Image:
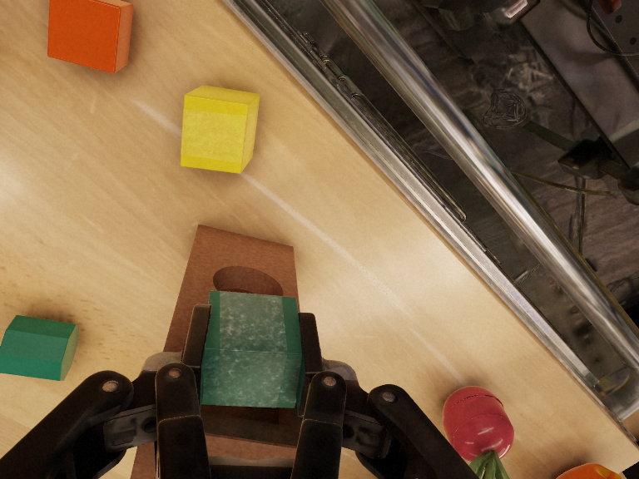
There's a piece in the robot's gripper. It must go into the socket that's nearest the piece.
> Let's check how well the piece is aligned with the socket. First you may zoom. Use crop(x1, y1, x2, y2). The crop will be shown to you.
crop(140, 270, 330, 460)
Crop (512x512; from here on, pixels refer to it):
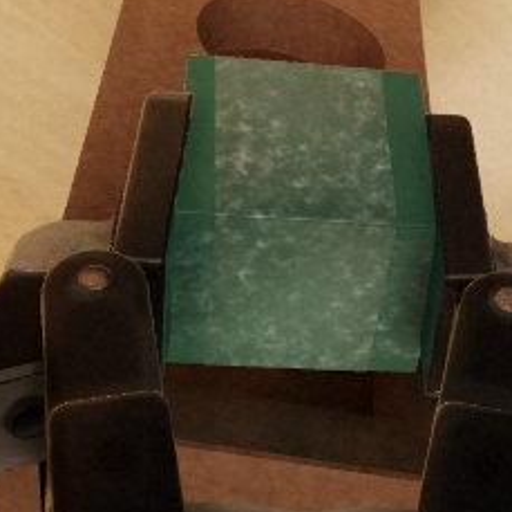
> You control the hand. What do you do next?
Swing the piece's tail end 8° right, pivoting on its leading end. Shift the piece 2 mm to the far side. Then guide it straight in.
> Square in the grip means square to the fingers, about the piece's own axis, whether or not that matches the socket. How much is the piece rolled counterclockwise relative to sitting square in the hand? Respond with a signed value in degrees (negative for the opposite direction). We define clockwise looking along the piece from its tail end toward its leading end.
2
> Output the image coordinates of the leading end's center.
(287, 276)
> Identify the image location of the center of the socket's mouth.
(278, 296)
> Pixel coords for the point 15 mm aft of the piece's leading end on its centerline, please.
(298, 197)
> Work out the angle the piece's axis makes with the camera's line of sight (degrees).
50
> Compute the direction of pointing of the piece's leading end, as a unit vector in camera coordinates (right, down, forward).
[-0.18, 0.90, 0.41]
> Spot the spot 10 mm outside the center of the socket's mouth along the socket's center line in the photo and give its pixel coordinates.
(293, 247)
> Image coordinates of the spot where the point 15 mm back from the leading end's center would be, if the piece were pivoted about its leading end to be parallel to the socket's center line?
(312, 201)
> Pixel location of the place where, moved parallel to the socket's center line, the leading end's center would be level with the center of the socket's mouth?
(277, 305)
